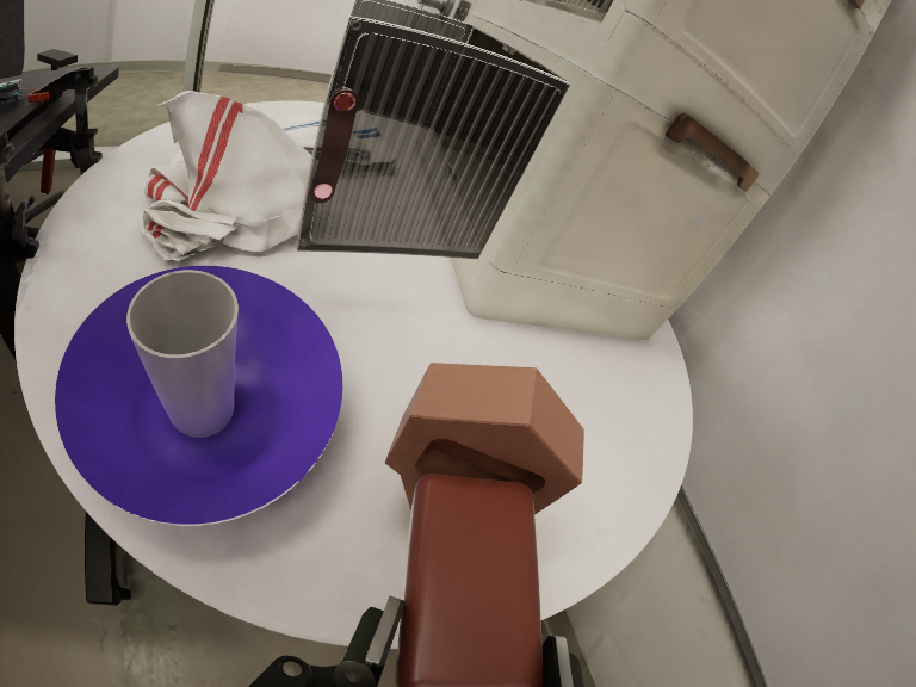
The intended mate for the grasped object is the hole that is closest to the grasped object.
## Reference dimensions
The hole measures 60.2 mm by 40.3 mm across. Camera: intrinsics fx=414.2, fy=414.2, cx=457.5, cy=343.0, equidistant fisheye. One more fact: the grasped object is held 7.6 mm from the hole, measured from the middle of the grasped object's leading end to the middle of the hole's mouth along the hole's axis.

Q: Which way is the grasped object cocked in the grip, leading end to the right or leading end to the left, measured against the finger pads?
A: Left
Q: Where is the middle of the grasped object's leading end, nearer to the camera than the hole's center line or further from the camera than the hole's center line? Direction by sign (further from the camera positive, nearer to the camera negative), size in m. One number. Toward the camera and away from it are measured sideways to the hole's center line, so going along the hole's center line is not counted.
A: 0.0019
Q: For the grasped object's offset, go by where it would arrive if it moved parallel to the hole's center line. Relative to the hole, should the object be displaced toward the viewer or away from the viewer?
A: Toward the viewer
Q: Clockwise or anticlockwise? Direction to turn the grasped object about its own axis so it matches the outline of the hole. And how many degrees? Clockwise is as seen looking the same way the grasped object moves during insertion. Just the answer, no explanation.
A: 12° clockwise
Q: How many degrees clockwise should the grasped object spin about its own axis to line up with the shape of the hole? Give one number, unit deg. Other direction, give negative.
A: 12
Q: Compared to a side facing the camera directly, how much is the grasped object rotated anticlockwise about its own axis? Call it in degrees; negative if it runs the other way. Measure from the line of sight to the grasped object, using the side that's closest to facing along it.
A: -11
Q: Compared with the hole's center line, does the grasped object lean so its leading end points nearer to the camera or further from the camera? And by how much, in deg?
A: 1° further
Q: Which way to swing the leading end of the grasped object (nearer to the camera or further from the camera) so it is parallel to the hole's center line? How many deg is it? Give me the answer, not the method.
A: 1° nearer
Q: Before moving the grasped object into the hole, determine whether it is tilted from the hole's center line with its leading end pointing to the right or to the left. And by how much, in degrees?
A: 10° left
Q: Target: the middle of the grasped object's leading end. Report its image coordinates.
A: (471, 490)
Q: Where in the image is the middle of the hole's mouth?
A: (478, 475)
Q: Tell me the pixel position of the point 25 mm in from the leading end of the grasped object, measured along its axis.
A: (470, 537)
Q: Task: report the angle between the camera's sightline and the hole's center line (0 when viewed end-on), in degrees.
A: 60
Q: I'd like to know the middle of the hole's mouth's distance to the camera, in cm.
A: 20.6 cm
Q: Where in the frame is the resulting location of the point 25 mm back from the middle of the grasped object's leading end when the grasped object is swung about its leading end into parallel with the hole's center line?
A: (460, 536)
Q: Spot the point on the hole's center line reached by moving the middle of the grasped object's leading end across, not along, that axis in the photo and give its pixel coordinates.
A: (475, 489)
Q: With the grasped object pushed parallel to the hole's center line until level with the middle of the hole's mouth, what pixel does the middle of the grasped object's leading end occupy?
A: (474, 476)
